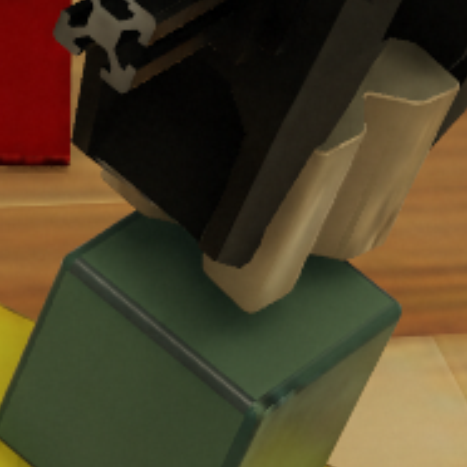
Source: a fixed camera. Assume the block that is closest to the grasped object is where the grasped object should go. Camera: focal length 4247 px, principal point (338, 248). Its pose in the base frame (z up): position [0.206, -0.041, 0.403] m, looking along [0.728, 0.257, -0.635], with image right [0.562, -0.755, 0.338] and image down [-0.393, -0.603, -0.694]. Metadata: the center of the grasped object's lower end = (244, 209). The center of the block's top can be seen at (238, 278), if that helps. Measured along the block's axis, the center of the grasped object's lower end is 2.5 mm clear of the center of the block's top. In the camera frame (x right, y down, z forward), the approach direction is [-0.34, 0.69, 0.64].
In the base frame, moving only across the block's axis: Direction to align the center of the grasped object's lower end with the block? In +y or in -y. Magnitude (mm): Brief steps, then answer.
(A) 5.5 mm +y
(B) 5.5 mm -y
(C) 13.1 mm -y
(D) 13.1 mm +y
Move right ≈ 2.7 mm, along [0.36, -0.93, 0.00]
Move away from the camera ≈ -8.4 mm, along [0.93, 0.36, 0.00]
y: 2.7 × -0.93 + -8.4 × 0.36 = -5.5 mm
Final answer: B

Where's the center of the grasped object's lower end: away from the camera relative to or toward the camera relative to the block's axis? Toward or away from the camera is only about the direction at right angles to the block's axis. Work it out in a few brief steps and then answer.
Bottom at (244, 209), block at (238, 278)
Gap along the axis ≈ 2.5 mm
Pushed straight on, it lands at (237, 224)
Its miss has a component of 48.6 px away from the camera
Scale that way ≈ 5.76 px/mm
Offset = 48.6 / 5.76 = 8.4 mm
Final answer: away

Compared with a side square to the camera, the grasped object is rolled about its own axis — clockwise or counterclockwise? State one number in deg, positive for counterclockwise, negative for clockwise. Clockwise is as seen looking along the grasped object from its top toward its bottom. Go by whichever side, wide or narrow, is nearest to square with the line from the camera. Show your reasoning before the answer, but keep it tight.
Across its bottom, its midline runs from (169, 140) to (320, 279)
Square to the camera, that would run from (143, 164) to (344, 254)
So it's rolled about 28° clockwise
Final answer: -28

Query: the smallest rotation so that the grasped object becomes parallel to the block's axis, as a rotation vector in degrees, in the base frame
[1, 0, 0]

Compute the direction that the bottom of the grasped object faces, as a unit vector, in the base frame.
[0.00, -0.01, -1.00]

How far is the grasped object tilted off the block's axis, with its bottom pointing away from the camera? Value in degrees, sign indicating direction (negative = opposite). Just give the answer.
0

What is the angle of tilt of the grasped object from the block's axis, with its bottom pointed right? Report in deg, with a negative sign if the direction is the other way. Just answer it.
1

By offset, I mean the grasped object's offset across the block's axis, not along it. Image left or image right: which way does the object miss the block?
Image left

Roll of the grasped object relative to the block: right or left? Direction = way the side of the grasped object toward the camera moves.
left

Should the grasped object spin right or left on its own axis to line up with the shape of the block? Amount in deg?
right, 6°

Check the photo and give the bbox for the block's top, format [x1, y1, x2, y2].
[60, 150, 410, 414]

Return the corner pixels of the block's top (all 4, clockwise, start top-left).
(60, 252), (218, 150), (410, 304), (259, 414)

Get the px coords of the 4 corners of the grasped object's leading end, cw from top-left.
(95, 174), (240, 106), (390, 243), (247, 317)

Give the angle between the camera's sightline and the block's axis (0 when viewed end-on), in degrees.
50°
